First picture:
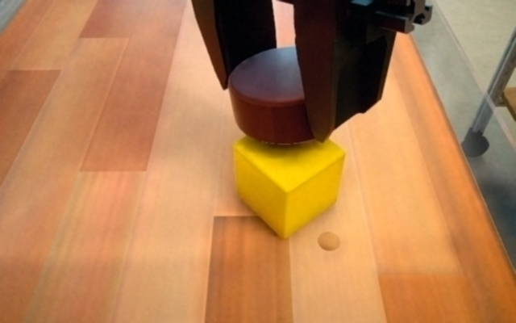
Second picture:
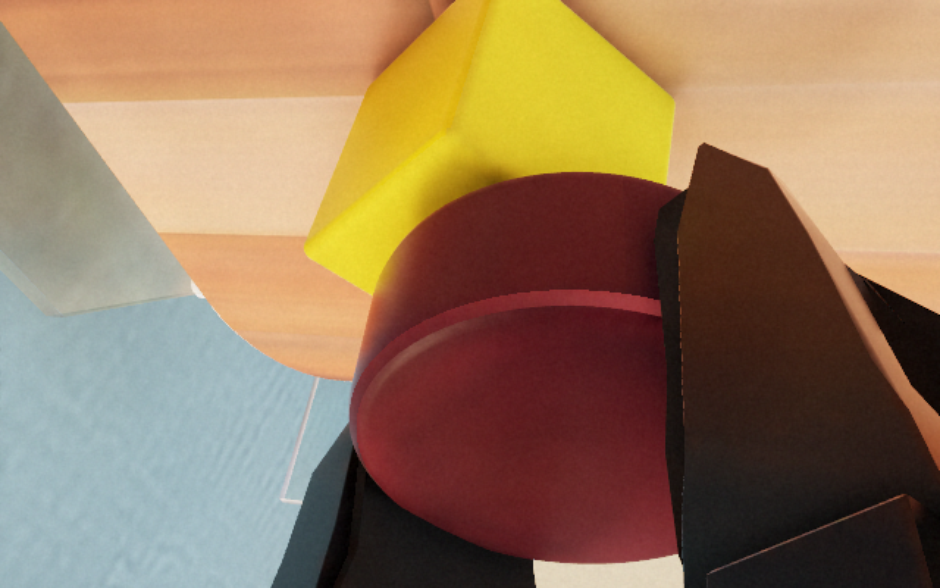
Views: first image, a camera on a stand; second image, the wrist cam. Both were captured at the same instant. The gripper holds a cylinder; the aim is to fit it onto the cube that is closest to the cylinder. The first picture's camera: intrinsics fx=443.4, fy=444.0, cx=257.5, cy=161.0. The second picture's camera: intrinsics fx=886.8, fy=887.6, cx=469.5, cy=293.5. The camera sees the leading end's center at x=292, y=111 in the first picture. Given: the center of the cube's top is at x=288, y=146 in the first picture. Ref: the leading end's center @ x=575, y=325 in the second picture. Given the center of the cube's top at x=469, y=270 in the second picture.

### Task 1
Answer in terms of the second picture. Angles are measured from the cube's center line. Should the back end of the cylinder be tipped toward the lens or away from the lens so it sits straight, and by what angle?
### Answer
Away from the lens, 10°
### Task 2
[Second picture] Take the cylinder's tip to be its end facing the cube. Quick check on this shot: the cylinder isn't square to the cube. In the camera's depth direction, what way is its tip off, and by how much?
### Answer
Away from the camera, 10°
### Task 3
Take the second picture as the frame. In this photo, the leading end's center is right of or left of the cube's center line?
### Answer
right
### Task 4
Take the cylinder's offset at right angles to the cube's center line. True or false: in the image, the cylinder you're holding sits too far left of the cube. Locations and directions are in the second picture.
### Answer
False
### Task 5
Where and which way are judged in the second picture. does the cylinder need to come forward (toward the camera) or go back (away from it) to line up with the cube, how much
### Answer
back, 2.2 mm
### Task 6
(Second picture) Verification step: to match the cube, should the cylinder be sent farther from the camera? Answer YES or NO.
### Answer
YES
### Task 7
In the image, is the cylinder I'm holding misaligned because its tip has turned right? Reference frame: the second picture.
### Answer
No
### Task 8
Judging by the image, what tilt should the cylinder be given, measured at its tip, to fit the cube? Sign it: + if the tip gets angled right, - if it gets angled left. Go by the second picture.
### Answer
6°
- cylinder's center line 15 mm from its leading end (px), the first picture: x=288, y=75
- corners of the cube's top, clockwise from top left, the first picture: x=231, y=142, x=291, y=109, x=347, y=150, x=286, y=191
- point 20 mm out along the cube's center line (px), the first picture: x=291, y=102
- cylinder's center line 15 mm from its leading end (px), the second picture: x=573, y=444
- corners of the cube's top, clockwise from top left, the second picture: x=296, y=254, x=445, y=132, x=659, y=287, x=485, y=368
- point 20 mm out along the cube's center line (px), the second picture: x=426, y=430
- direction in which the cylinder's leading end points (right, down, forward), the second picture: [0.10, -0.71, 0.69]
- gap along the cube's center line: 5.5 mm
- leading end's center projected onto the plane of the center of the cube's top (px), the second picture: x=582, y=282
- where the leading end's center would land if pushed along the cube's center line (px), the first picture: x=291, y=123
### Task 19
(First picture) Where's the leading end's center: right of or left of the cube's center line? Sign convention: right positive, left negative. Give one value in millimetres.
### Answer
0.4
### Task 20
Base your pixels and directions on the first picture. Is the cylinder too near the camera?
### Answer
No
